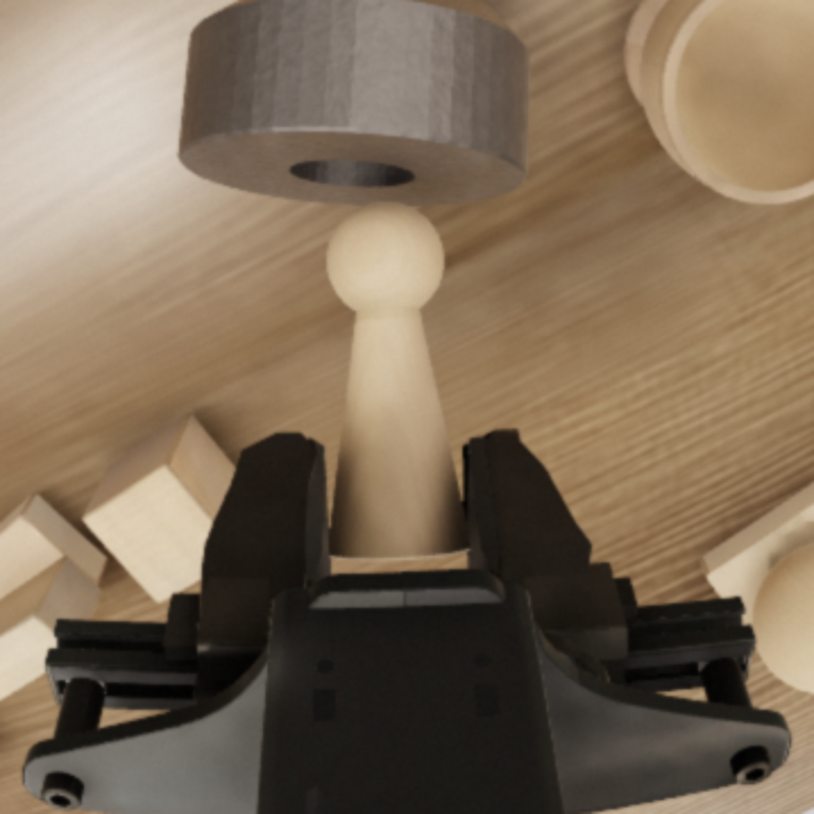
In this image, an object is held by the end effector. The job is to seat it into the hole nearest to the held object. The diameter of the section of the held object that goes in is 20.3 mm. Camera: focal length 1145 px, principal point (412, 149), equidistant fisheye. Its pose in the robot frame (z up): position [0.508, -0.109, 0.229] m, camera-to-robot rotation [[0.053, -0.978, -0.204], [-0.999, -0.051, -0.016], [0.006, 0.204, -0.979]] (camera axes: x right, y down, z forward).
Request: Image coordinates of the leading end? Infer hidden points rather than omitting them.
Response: (382, 202)
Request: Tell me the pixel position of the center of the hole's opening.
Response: (352, 174)
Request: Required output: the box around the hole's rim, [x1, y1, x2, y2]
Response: [289, 159, 415, 187]
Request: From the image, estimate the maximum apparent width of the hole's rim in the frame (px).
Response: 126
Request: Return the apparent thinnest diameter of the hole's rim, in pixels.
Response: 26
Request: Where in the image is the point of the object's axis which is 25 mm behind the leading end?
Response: (389, 345)
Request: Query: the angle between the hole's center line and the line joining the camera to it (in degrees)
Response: 78
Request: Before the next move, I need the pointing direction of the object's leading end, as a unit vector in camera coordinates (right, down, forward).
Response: [-0.05, -0.97, 0.24]
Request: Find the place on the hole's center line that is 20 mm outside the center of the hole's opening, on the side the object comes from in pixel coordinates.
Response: (345, 284)
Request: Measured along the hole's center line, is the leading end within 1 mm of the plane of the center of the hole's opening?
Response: no
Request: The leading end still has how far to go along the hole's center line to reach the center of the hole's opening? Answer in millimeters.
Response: 6 mm
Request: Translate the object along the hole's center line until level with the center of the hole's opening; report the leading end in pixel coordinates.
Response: (384, 168)
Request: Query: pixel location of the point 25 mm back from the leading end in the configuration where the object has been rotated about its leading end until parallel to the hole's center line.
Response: (375, 345)
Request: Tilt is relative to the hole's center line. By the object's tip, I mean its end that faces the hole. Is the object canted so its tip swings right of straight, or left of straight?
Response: Left
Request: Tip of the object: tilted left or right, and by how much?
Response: Left by 5°
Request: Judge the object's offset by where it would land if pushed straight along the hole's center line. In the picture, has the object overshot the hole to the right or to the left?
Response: It has overshot to the right.
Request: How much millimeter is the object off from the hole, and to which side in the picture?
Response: 6 mm to the right
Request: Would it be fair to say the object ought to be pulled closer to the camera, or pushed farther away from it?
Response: pushed
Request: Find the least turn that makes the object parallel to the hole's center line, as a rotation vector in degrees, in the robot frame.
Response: [-2, -1, -5]
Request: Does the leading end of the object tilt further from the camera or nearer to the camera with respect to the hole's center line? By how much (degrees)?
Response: 1 degree further
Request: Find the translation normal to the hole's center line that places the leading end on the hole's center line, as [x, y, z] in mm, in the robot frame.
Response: [-2.5, 5.8, -5.3]
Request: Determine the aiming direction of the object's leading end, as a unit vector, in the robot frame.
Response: [0.90, 0.10, -0.44]
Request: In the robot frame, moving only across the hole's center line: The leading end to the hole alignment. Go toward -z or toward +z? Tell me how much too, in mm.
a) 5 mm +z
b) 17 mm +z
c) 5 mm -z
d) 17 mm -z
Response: c
